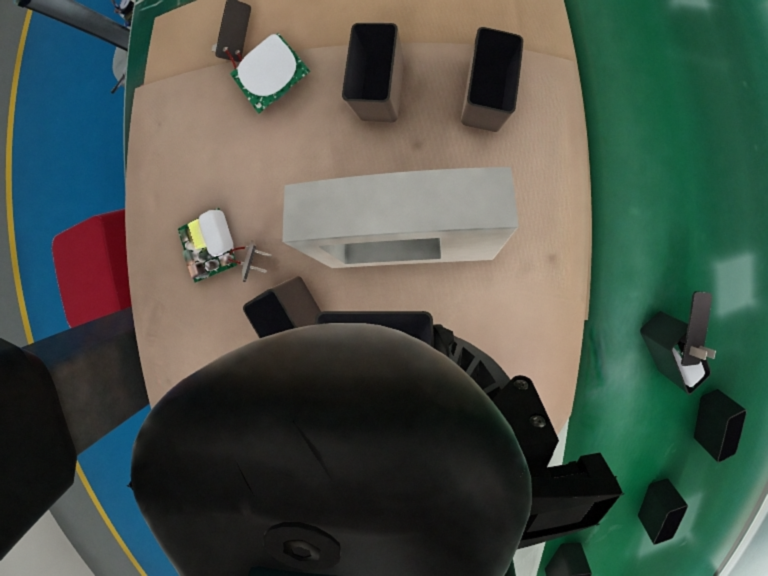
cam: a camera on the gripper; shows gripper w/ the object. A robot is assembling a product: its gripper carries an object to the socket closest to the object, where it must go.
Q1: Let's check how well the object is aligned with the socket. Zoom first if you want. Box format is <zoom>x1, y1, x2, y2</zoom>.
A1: <zoom>230, 120, 510, 400</zoom>
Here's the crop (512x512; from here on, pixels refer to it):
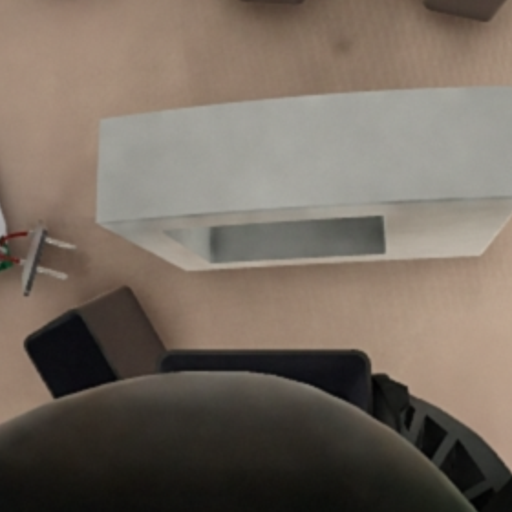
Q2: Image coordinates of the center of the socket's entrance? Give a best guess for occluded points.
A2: (284, 242)
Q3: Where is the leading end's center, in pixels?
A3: (265, 371)
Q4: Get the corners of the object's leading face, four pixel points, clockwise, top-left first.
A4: (159, 349), (367, 349), (349, 387), (187, 387)
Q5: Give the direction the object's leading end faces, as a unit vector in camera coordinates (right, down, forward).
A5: [0.00, -0.95, 0.32]
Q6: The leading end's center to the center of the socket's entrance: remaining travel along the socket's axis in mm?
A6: 38.1 mm
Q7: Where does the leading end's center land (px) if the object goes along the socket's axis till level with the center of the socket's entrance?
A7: (262, 241)
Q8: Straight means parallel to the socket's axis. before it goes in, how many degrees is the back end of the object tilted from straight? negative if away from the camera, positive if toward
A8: +12°
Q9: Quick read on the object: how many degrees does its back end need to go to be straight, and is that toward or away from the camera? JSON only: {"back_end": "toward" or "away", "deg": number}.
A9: {"back_end": "away", "deg": 12}
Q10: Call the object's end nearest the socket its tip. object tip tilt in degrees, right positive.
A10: 2
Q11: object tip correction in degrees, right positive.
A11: -2
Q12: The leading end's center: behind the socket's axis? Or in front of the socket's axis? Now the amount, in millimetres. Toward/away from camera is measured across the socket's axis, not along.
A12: Hard to tell from this view: somewhere between 13.0 mm in front and 1.0 mm in front. A closer look or another angle would help.
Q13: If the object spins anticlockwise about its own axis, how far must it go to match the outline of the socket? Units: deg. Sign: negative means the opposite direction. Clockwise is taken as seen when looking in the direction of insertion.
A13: +9
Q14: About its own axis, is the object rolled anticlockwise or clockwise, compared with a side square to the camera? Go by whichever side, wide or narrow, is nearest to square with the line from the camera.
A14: anticlockwise
